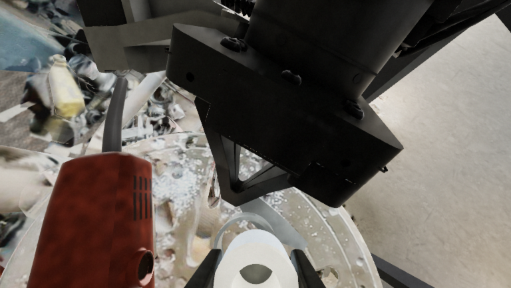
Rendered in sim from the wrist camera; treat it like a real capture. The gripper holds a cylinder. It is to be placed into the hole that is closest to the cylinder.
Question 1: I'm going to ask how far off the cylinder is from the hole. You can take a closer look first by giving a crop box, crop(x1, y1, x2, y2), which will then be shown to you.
crop(190, 138, 340, 288)
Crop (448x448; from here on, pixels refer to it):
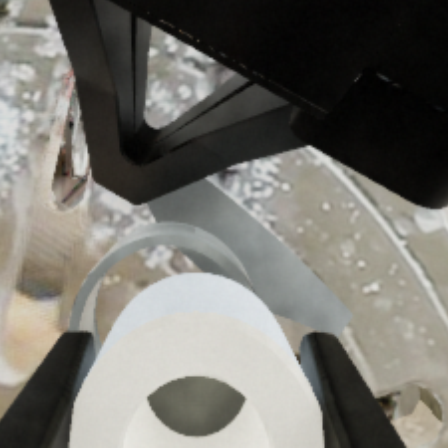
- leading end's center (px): (196, 373)
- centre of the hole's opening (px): (165, 339)
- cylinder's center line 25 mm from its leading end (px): (196, 436)
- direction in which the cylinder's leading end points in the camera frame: [0.00, 0.25, 0.97]
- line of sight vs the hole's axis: 16 deg
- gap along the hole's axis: 9.4 mm
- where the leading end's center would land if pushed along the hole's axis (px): (196, 356)

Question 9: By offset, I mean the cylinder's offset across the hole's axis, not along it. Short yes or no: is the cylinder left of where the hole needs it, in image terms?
No

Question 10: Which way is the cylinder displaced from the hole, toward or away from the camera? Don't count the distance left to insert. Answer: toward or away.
away

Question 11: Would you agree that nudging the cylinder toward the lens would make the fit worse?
No
